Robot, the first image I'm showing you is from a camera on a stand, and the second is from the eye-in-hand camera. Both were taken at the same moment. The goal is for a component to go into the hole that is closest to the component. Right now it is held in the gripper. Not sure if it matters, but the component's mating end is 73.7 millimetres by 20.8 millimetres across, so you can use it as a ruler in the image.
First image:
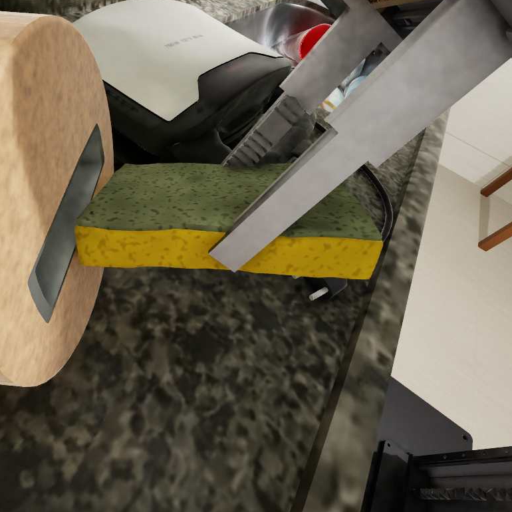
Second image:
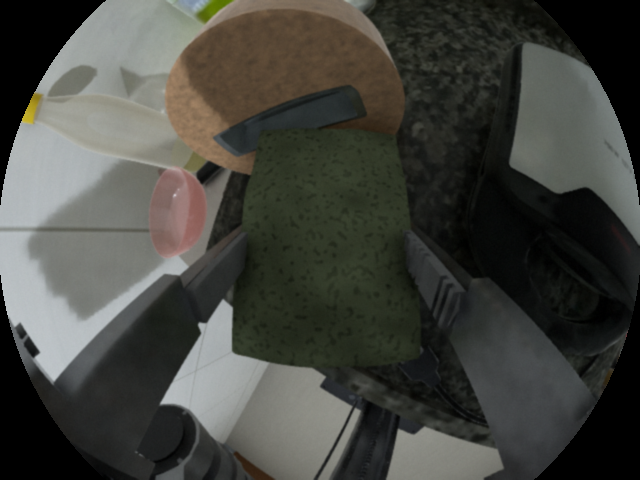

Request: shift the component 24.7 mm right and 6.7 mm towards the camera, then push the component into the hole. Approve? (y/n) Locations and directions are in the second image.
No. That move goes the wrong way. Swing the component's back end 2 degrees right and 3 degrees away from the camera, pivoting on its leading end. Turn it 21 degrees counterclockwise, as seen from its back end. Shift the component 24.7 mm left and 6.7 mm towards the camera. Then push it straight in.
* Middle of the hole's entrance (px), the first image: (76, 207)
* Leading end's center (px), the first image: (103, 204)
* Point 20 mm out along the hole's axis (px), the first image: (127, 211)
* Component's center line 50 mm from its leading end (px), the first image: (211, 208)
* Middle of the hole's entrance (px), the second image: (281, 124)
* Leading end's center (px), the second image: (327, 138)
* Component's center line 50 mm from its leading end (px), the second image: (326, 223)
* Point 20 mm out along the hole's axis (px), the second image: (278, 154)
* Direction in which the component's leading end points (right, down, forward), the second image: [0.02, -0.96, 0.28]
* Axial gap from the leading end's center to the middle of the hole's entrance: 3.9 mm
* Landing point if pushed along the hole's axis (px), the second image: (327, 133)
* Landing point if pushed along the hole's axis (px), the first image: (94, 203)
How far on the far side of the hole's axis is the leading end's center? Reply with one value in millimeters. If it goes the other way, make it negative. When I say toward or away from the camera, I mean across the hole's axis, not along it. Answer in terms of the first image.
25.5
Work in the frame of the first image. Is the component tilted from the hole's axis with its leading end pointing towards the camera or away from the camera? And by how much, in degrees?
Away, 3 degrees
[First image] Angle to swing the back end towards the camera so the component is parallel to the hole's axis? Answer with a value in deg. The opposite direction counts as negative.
-3
